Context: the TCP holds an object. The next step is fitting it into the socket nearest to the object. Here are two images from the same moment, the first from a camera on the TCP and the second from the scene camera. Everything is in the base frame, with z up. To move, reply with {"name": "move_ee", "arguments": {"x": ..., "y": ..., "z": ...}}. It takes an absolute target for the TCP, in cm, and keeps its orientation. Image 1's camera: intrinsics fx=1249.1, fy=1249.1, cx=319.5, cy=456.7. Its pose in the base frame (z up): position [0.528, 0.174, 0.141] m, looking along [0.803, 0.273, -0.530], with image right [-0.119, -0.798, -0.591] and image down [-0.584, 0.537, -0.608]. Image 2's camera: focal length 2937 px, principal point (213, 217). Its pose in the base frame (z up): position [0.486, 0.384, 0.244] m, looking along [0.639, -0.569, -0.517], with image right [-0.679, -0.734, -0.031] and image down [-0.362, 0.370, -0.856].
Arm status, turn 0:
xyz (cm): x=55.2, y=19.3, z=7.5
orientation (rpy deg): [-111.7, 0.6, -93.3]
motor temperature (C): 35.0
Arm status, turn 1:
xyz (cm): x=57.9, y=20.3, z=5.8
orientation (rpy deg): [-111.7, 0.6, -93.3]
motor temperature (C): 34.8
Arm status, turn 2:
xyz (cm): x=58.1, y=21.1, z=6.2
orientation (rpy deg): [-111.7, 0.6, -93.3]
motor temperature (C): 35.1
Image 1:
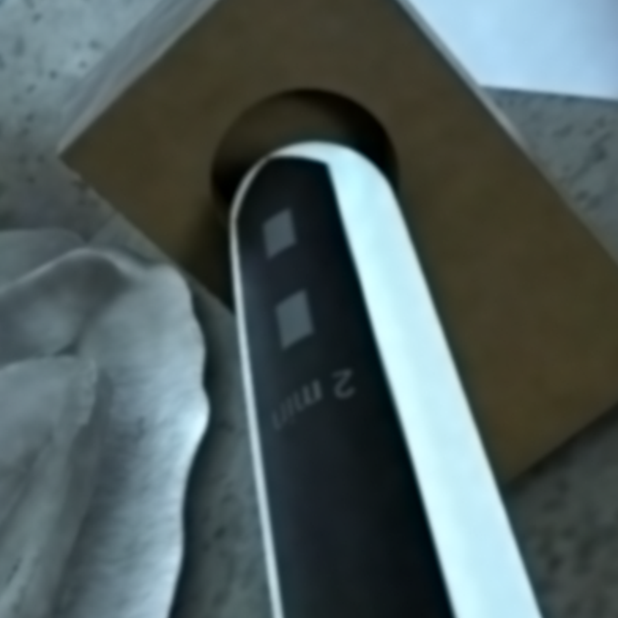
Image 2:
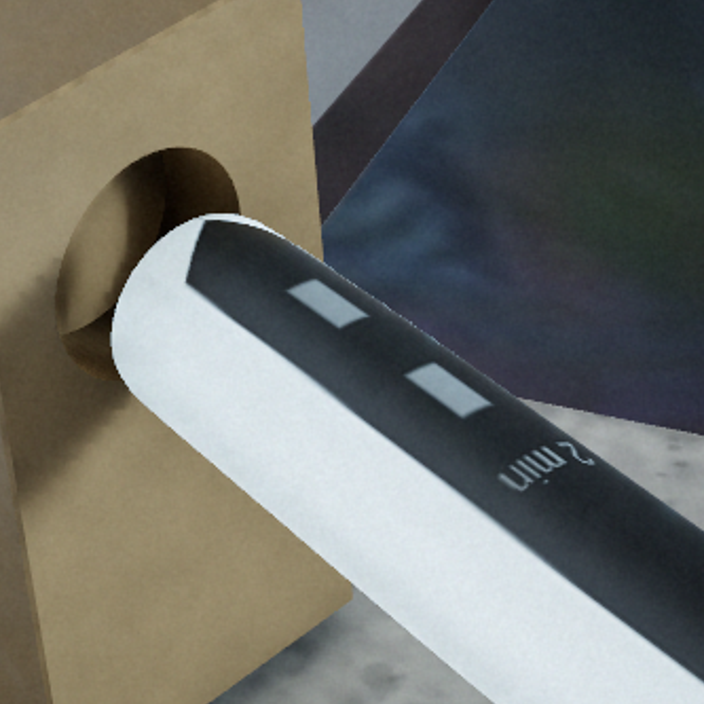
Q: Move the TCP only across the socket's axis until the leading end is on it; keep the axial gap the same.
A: {"name": "move_ee", "arguments": {"x": 58.1, "y": 21.0, "z": 6.3}}
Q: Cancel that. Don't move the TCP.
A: {"name": "move_ee", "arguments": {"x": 58.1, "y": 21.1, "z": 6.2}}
